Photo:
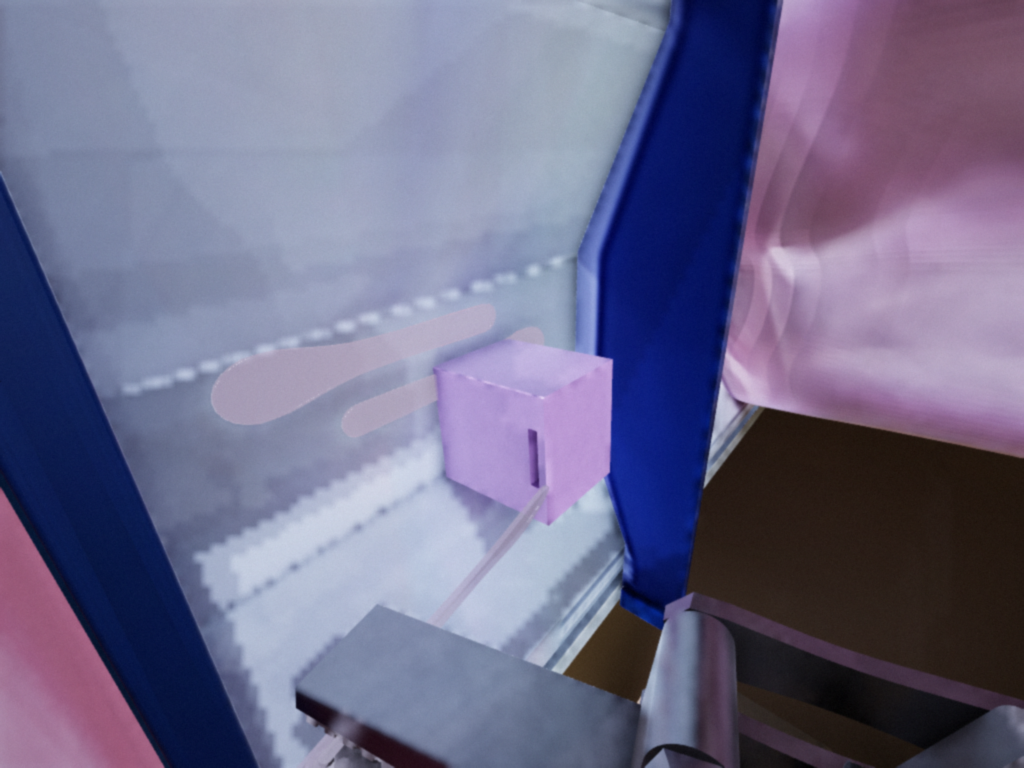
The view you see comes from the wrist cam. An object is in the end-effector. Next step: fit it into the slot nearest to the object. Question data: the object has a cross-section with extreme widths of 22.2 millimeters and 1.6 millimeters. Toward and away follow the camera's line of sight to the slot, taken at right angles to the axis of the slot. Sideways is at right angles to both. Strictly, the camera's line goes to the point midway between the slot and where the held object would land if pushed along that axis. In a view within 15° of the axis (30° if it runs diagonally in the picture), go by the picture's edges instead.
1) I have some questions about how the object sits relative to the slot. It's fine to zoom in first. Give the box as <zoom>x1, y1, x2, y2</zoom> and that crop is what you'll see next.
<zoom>260, 340, 580, 660</zoom>
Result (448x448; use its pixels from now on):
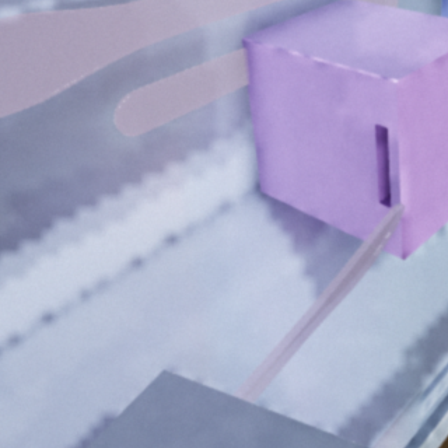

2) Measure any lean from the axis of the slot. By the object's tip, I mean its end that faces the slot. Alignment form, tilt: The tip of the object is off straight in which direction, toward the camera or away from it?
The tip is off straight by 16° away from the camera.

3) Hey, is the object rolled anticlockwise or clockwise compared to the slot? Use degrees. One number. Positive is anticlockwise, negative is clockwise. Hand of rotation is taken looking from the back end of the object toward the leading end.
-22

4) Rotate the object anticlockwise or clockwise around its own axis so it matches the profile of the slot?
Anticlockwise
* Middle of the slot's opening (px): (383, 166)
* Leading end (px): (397, 219)
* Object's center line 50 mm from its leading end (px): (307, 324)
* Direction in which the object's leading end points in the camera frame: [0.43, -0.23, 0.87]

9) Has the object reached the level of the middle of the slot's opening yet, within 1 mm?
Yes
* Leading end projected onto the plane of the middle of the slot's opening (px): (398, 219)
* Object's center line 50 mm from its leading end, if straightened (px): (260, 328)
